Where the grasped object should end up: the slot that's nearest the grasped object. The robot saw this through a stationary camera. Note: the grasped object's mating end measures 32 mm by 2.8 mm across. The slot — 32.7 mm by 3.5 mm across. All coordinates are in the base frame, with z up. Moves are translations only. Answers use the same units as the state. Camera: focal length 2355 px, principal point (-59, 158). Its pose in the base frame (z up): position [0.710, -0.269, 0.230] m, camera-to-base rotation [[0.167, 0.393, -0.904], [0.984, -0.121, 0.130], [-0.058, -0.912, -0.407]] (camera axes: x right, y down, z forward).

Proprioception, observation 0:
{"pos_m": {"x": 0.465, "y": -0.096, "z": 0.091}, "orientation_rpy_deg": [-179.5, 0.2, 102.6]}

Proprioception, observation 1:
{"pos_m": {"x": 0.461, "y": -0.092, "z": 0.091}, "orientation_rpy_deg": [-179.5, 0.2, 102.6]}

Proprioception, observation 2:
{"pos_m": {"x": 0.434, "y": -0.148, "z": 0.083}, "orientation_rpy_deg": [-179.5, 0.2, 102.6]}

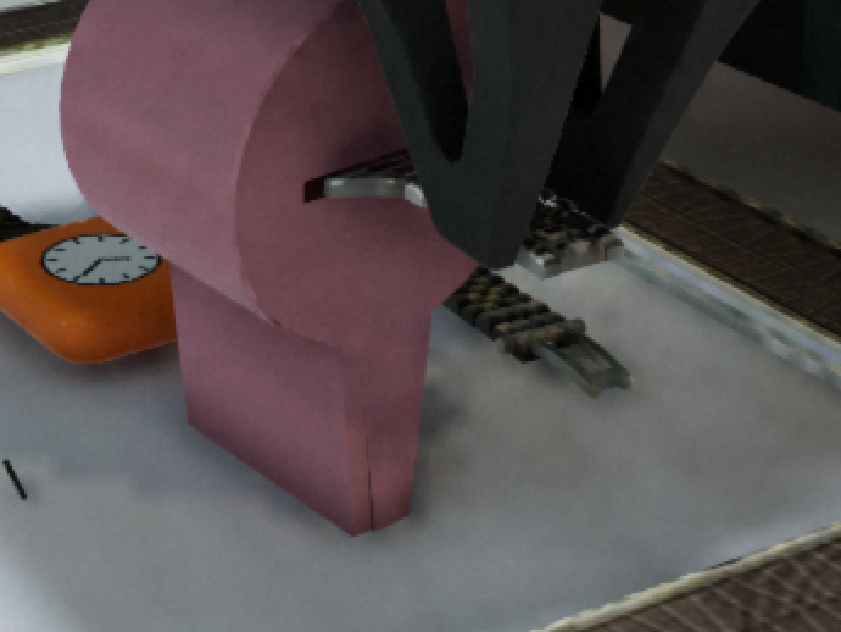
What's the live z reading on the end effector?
0.083 m
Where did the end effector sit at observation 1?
{"x": 0.461, "y": -0.092, "z": 0.091}
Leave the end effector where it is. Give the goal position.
{"x": 0.434, "y": -0.148, "z": 0.083}
